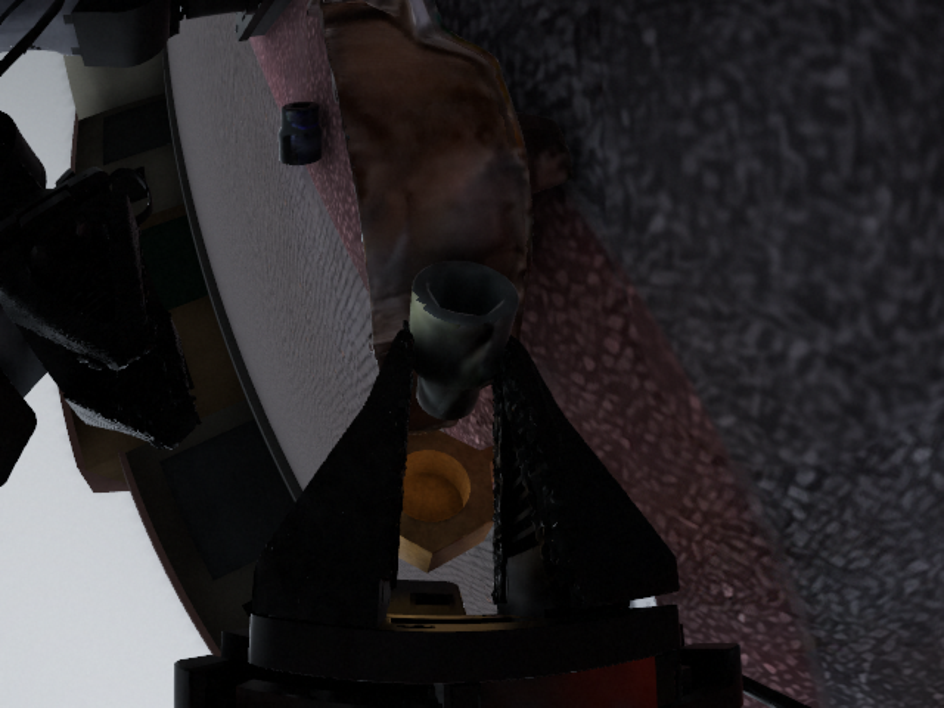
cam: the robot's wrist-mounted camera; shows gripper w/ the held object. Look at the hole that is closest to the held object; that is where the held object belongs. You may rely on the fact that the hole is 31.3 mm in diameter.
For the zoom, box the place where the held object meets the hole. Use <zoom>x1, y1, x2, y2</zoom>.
<zoom>240, 270, 610, 640</zoom>
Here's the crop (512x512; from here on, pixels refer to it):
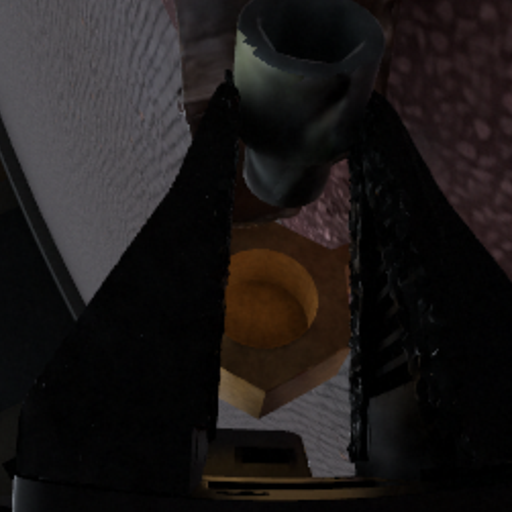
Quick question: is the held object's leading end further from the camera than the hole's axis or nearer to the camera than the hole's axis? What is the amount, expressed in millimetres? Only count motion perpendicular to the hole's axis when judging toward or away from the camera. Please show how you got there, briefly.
Leading end at [285, 175], hole at [262, 296]
Gap along the axis ≈ 43.5 mm
Pushed straight in, it lands at [269, 267]
Its miss has a component of 29.8 px further from the camera
Scale that way ≈ 3.06 px/mm
Offset = 29.8 / 3.06 = 9.7 mm
=> 9.7 mm further
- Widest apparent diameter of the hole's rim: 113 px
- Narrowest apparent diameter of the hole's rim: 98 px
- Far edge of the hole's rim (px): [270, 249]
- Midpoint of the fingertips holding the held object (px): [299, 98]
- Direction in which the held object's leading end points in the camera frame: [-0.15, 0.70, 0.70]
